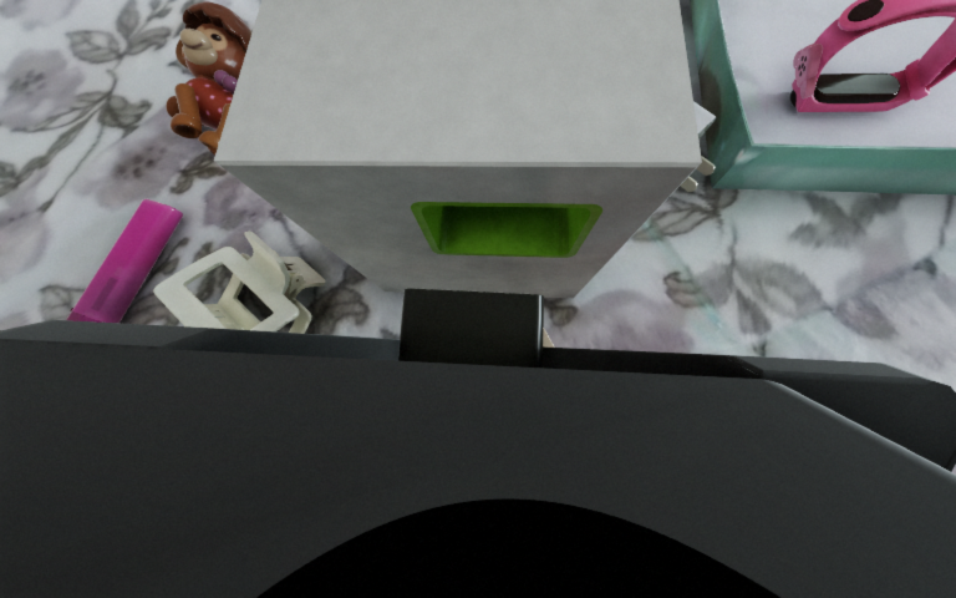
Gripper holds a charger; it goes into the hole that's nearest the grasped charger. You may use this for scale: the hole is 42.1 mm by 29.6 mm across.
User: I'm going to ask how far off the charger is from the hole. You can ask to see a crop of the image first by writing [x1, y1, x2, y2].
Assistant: [330, 90, 670, 430]
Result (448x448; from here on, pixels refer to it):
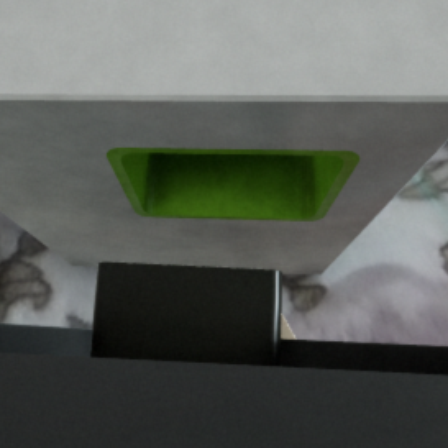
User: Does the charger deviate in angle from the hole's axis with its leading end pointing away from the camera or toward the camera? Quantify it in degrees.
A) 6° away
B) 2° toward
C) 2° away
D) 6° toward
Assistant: D
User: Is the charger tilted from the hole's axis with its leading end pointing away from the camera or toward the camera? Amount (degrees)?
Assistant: toward, 6°
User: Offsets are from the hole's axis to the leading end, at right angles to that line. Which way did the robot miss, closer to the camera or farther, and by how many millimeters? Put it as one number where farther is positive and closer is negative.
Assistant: +16.5 mm
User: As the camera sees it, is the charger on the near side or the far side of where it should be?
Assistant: the far side
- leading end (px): (190, 273)
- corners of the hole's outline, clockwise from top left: (116, 152), (348, 155), (313, 218), (145, 214)
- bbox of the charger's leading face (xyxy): [94, 259, 285, 284]
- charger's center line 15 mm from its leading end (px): (187, 335)
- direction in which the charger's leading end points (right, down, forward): [0.05, -0.99, 0.14]
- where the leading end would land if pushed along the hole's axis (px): (193, 217)
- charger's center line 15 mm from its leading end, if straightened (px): (187, 334)
